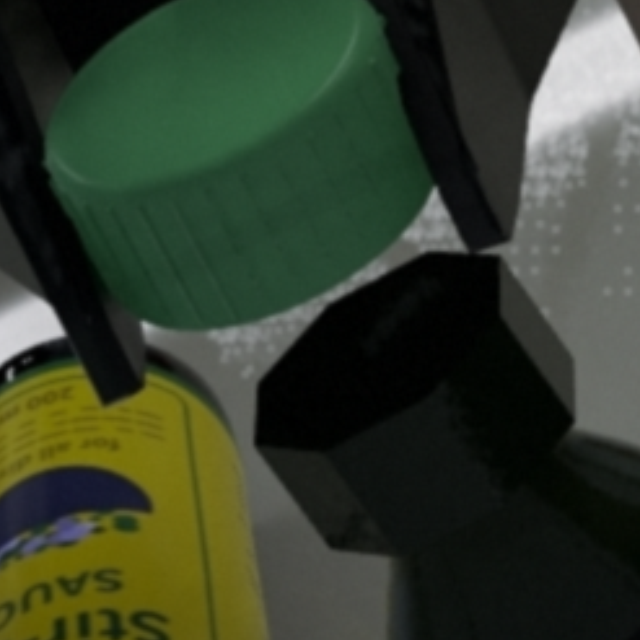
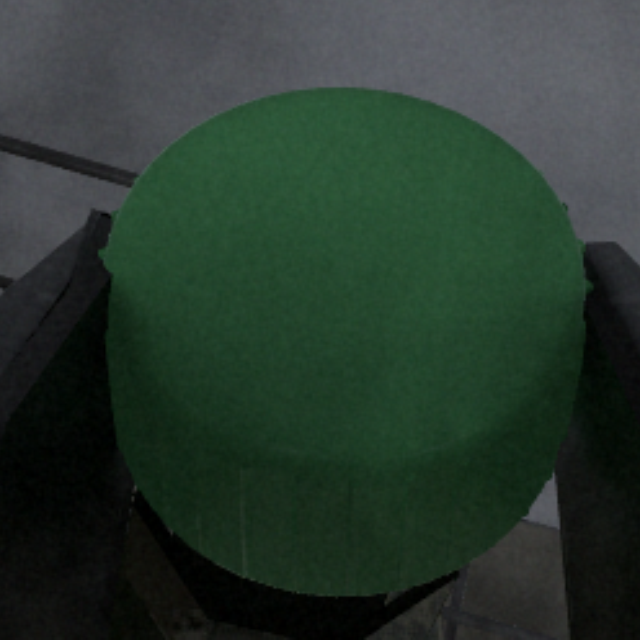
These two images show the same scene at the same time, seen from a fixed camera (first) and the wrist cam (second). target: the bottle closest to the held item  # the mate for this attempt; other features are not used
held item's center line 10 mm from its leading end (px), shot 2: [341, 315]
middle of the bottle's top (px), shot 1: [374, 349]
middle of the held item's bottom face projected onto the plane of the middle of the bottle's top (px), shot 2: [310, 486]
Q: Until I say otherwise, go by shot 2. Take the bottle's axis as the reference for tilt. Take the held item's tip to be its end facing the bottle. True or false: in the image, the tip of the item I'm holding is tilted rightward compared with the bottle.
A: True
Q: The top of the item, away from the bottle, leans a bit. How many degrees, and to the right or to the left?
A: 8° to the left
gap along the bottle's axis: 0.0180 m
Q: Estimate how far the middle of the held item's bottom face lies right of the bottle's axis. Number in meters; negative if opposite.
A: 0.0003
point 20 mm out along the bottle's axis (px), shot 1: [269, 201]
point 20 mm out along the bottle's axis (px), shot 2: [341, 367]
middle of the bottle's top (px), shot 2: [309, 477]
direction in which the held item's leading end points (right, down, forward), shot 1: [0.38, 0.76, 0.52]
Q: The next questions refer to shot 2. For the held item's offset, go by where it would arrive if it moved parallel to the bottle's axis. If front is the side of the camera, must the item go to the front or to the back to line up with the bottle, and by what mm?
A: To the back, 0.8 mm.
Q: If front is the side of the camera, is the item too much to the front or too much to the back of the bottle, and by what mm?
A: Too much to the front, 0.8 mm.
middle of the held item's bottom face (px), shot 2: [339, 389]
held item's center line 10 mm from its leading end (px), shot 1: [237, 136]
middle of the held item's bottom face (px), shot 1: [278, 213]
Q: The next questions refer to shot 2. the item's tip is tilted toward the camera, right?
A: yes
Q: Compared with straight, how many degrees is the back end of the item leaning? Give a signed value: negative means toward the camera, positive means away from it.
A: +3°
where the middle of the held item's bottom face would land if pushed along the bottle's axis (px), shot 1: [372, 346]
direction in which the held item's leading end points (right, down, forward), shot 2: [-0.01, 0.72, 0.70]
